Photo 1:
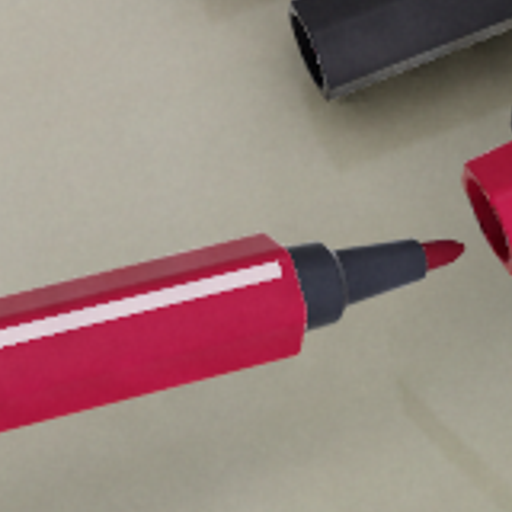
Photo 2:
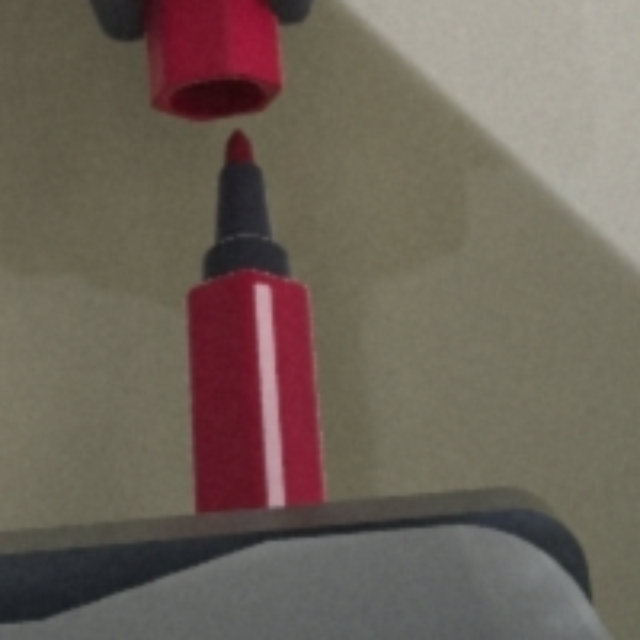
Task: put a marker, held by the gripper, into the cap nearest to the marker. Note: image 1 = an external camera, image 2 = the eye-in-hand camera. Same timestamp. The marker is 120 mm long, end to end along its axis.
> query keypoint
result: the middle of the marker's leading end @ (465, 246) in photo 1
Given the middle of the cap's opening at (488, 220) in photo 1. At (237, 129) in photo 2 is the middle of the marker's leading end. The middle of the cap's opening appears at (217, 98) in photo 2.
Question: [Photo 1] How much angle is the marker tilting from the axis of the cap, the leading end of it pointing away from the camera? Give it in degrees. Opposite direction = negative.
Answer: 12
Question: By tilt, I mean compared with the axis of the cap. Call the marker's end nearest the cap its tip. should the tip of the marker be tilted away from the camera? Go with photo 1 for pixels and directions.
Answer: no
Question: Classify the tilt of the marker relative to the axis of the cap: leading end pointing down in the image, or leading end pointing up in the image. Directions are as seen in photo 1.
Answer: down
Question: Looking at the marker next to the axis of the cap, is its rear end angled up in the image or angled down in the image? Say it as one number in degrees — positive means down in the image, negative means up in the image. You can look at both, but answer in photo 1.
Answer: -10
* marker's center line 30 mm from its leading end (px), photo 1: (148, 327)
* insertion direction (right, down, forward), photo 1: [0.89, -0.41, 0.22]
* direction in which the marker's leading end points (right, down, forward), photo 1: [0.88, -0.22, 0.41]
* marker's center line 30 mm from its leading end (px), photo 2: (256, 440)
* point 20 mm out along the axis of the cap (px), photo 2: (235, 323)
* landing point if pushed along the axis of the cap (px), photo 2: (234, 96)
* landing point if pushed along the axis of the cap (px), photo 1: (495, 232)
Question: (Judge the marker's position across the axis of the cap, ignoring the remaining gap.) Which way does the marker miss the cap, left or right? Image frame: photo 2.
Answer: right
